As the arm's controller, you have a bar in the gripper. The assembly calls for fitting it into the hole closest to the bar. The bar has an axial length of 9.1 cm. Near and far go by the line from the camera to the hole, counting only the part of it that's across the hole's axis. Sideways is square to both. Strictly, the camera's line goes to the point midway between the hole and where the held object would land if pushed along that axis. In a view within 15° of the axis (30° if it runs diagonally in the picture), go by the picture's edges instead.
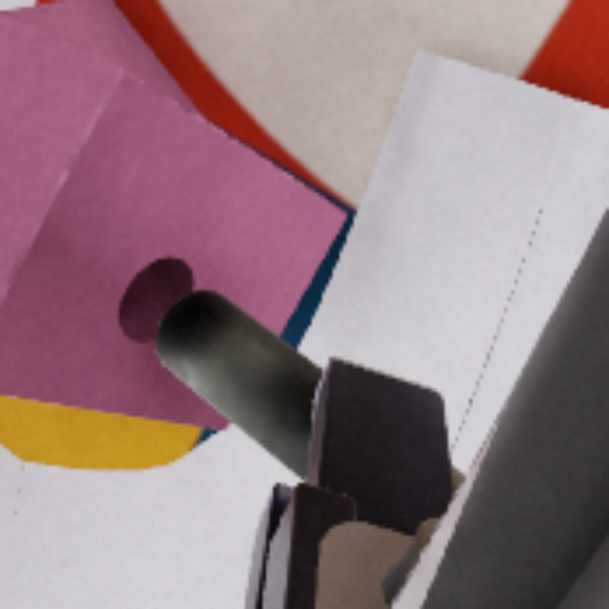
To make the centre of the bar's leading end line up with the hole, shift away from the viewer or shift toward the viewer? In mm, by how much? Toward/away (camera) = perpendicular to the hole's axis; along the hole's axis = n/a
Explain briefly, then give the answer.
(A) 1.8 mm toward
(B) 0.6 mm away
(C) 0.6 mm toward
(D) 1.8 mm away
Leading end at (176, 317), hole at (157, 300)
Gap along the axis ≈ 4.2 mm
Pushed straight in, it lands at (161, 306)
Its miss has a component of 6.4 px away from the viewer
Scale that way ≈ 3.63 px/mm
Offset = 6.4 / 3.63 = 1.8 mm
=> A

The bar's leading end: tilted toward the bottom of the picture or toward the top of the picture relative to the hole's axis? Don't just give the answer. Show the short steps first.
Leading end at (176, 317)
30 mm back along its center line: (303, 417)
If it were straight, that would be at (304, 408)
The difference has a component of 7.6 px toward the bottom of the picture
At about 6.51 px/mm, that's 7.6 / 6.51 = 1.2 mm
Its back end leans asin(1.2 / 30) = 2° that way, so its leading end points toward the top of the picture
=> Up
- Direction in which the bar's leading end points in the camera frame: [-0.71, -0.52, 0.47]
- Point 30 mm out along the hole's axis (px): (281, 388)
